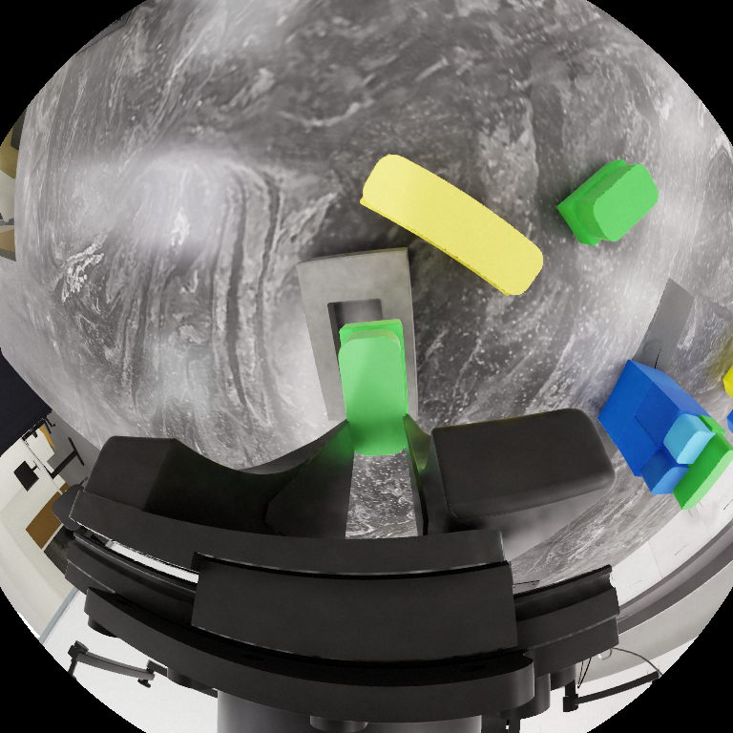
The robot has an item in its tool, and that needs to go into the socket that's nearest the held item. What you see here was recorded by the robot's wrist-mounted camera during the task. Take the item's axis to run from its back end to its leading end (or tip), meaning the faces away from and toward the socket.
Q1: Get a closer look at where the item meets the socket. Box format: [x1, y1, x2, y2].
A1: [240, 230, 450, 440]
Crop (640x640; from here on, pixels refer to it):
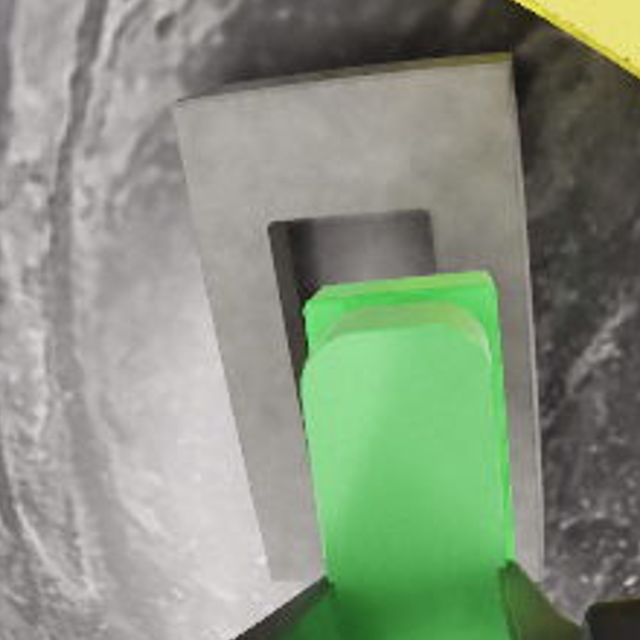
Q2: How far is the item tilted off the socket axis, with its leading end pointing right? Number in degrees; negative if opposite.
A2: -1.3
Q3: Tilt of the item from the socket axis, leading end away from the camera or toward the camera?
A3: away
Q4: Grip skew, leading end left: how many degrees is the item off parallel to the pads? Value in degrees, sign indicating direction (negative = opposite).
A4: +0.6
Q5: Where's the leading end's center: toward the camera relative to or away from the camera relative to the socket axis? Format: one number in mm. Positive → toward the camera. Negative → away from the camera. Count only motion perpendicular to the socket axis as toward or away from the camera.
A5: -0.1
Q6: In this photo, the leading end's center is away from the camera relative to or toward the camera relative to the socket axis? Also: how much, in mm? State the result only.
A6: 0.1 mm away
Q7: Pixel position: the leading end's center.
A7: [421, 442]
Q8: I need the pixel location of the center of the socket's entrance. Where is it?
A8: [367, 363]
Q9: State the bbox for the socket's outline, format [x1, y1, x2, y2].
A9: [266, 208, 459, 494]
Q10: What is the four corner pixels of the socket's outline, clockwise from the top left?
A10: [266, 222], [429, 208], [459, 492], [316, 494]
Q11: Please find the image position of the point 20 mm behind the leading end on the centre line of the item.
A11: [416, 479]
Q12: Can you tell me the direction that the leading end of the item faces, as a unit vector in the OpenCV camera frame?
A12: [0.07, -0.28, 0.96]
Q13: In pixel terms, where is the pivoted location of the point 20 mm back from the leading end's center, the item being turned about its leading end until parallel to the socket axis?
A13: [405, 499]
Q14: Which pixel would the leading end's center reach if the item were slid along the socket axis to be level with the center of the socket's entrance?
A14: [435, 387]
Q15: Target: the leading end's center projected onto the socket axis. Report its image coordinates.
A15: [344, 415]
